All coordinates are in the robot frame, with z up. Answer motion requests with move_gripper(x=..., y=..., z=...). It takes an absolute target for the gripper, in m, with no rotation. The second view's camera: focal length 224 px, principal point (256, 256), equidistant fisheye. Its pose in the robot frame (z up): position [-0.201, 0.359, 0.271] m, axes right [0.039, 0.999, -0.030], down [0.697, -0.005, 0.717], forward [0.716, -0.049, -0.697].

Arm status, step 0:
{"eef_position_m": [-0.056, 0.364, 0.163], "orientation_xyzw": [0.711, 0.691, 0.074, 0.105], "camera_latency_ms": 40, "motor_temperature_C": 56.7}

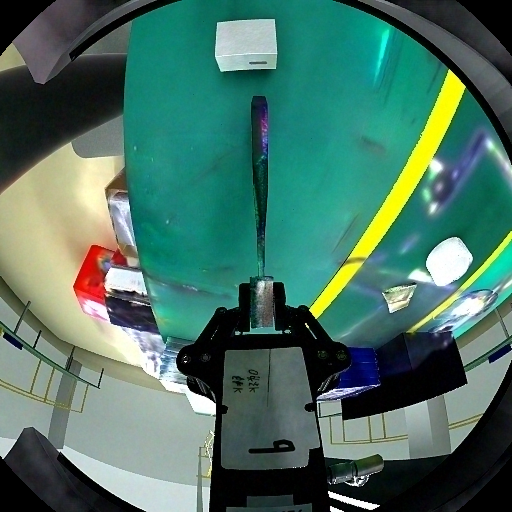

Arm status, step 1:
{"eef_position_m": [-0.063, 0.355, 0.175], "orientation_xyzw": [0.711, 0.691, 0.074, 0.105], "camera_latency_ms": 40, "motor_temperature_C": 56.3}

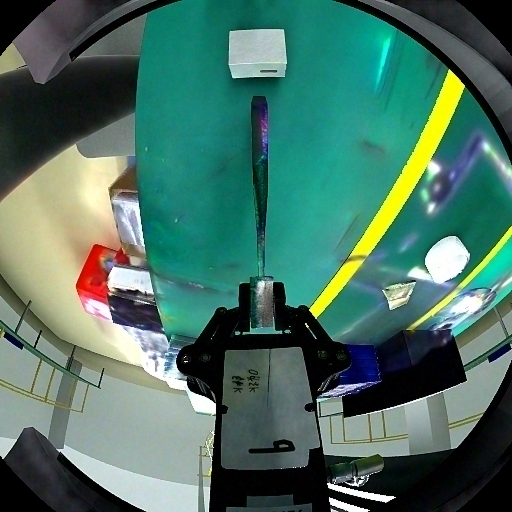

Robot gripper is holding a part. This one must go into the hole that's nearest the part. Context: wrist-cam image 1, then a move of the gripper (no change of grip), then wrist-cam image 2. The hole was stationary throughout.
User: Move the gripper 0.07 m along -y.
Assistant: move_gripper(x=-0.063, y=0.285, z=0.175)
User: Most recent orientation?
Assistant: [0.711, 0.691, 0.074, 0.105]
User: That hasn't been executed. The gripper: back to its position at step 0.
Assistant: move_gripper(x=-0.056, y=0.364, z=0.163)
